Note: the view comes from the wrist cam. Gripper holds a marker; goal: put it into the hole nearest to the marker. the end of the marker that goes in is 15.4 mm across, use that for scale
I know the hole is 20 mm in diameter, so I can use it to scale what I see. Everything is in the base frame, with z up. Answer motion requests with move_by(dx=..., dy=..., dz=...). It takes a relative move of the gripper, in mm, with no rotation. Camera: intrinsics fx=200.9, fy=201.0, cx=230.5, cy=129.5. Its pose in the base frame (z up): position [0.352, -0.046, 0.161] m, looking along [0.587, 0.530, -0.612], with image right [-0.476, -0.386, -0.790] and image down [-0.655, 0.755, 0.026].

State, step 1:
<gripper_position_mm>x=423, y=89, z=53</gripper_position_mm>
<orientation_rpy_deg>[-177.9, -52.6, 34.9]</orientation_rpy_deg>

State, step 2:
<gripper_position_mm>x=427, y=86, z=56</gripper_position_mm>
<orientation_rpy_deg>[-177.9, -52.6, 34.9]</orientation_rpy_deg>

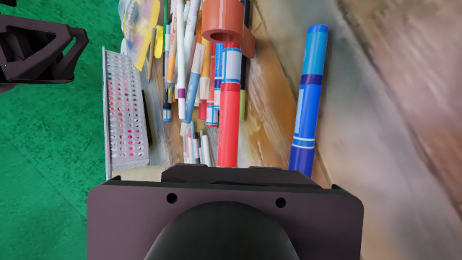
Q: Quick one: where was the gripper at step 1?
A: x=423, y=89, z=53

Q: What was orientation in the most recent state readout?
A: [-177.9, -52.6, 34.9]

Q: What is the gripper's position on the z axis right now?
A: 56 mm
